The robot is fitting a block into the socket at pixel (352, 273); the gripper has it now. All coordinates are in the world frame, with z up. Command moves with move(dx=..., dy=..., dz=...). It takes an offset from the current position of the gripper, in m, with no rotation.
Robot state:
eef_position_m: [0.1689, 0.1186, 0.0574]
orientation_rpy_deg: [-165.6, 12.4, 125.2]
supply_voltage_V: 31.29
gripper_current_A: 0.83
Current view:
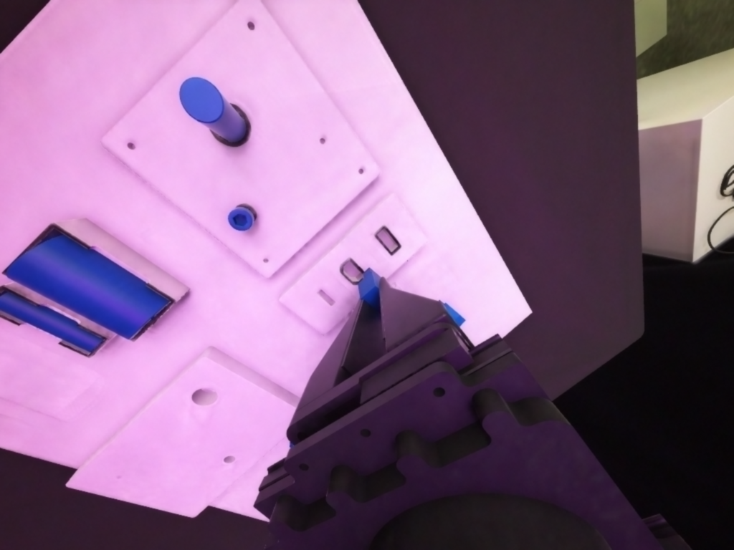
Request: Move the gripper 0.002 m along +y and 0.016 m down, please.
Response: move(dx=0.0000, dy=0.0020, dz=-0.0160)
